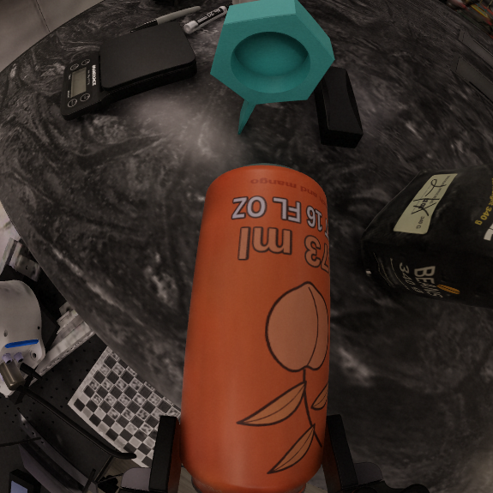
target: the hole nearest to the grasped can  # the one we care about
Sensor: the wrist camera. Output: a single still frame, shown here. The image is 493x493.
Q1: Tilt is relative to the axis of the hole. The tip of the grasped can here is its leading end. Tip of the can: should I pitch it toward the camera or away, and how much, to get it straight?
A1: Toward, 4°
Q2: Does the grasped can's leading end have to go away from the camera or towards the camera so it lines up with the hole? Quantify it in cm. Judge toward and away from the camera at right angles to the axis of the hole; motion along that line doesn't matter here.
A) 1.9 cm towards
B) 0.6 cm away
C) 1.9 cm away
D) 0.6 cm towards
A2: B
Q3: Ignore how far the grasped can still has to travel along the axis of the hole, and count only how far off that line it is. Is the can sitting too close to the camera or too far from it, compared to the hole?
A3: Too close
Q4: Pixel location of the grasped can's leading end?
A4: [266, 189]
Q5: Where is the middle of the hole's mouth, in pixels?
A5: [270, 64]
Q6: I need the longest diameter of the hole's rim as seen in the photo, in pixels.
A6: 80 px
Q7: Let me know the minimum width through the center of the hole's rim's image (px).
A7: 61 px
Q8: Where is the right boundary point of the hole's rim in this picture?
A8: [310, 67]
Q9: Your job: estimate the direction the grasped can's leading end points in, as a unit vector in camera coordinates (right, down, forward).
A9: [0.06, -0.90, 0.43]
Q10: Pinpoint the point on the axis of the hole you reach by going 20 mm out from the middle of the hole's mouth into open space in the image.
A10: [269, 79]
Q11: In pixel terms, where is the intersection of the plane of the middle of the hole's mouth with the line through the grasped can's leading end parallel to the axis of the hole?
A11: [271, 59]
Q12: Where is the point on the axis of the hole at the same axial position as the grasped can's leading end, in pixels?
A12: [265, 193]
